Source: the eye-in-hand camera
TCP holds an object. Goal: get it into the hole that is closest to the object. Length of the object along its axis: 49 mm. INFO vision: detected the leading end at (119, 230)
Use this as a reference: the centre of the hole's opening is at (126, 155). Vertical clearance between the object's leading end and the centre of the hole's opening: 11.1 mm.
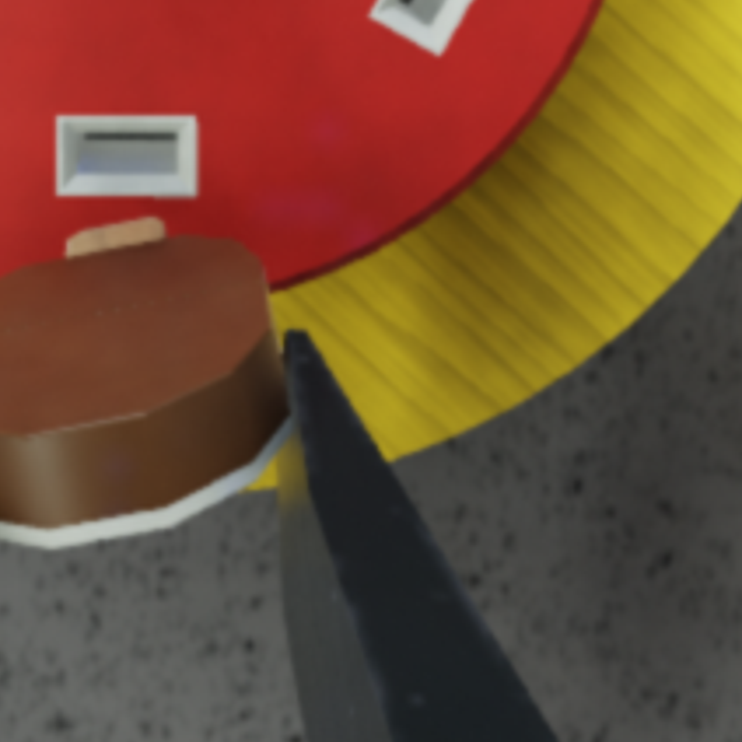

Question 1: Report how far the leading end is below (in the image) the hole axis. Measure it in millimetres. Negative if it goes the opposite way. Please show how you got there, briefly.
Leading end at (119, 230), hole at (126, 155)
Gap along the axis ≈ 11.1 mm
Pushed straight in, it lands at (123, 202)
Its miss has a component of 46.2 px down in the image
Scale that way ≈ 10.08 px/mm
Offset = 46.2 / 10.08 = 4.6 mm
Answer: +4.6

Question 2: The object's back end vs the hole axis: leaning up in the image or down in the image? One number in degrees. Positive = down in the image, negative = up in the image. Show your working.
Leading end at (119, 230)
30 mm back along its center line: (108, 363)
If it were straight, that would be at (107, 330)
The difference has a component of 32.9 px down in the image
At about 13.24 px/mm, that's 32.9 / 13.24 = 2.5 mm
Its back end leans asin(2.5 / 30) = 5° that way, so its leading end points up in the image
Answer: +5

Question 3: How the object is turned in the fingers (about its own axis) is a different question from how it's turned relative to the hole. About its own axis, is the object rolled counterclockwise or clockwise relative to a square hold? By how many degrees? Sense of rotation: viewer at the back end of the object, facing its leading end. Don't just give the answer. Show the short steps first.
Across its leading end, its midline runs from (78, 238) to (161, 222)
Square in the fingers, that would run from (77, 229) to (162, 231)
So it's rolled about 13° counterclockwise
Answer: 13° counterclockwise

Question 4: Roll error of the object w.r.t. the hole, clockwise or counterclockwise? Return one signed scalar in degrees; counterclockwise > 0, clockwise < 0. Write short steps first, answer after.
Across its leading end, its midline runs from (78, 238) to (161, 222)
Matched to the hole, that would run from (77, 230) to (162, 230)
So it's rolled about 12° counterclockwise
Answer: +12

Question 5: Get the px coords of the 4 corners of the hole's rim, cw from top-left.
(67, 126), (185, 126), (186, 185), (67, 185)

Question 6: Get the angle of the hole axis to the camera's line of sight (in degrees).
12

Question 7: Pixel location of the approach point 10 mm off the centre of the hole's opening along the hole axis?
(123, 178)
